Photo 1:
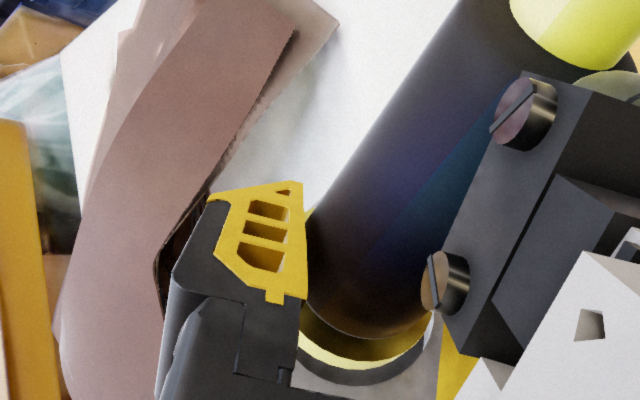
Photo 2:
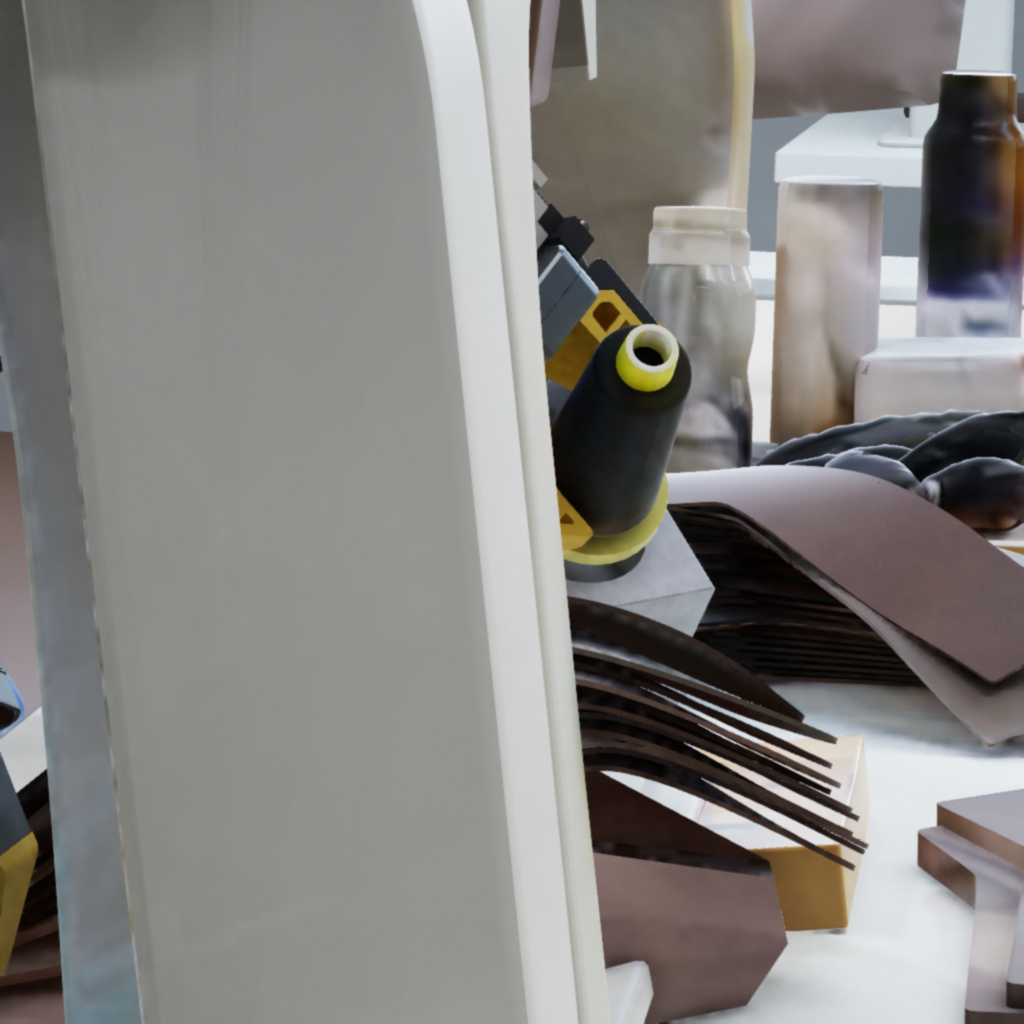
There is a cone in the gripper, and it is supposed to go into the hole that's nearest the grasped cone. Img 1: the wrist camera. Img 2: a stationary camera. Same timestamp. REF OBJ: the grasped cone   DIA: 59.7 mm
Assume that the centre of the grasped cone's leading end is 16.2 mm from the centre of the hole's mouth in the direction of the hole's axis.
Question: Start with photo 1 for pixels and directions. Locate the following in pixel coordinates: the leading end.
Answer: [348, 285]
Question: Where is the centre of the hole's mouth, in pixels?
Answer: [354, 304]
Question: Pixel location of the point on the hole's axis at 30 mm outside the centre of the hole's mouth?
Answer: [355, 272]
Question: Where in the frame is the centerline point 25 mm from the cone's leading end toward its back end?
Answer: [374, 254]
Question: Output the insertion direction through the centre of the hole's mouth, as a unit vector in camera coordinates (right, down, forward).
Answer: [0.05, 0.54, 0.84]
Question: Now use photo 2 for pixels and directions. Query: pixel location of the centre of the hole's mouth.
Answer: [572, 524]
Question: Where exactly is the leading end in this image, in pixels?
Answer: [589, 494]
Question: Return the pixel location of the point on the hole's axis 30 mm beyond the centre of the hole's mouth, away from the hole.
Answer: [594, 472]
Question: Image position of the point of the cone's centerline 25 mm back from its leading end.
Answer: [600, 467]
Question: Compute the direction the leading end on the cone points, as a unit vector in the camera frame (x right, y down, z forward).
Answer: [-0.16, 0.41, 0.90]
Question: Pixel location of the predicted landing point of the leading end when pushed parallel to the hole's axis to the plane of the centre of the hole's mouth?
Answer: [577, 522]
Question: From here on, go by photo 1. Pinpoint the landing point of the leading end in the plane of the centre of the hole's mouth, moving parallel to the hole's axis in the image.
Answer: [348, 301]
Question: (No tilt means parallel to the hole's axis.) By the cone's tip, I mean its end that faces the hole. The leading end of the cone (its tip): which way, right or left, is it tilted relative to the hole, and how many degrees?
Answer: Left, 20°
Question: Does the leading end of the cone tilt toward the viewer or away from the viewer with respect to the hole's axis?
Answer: toward
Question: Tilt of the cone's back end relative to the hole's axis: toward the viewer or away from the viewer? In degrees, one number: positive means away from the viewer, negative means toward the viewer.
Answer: 2
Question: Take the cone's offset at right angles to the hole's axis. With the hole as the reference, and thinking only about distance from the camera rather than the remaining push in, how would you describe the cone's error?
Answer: Further from the camera than the target
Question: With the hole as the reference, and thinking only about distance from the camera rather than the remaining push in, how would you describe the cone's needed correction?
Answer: Closer to the camera
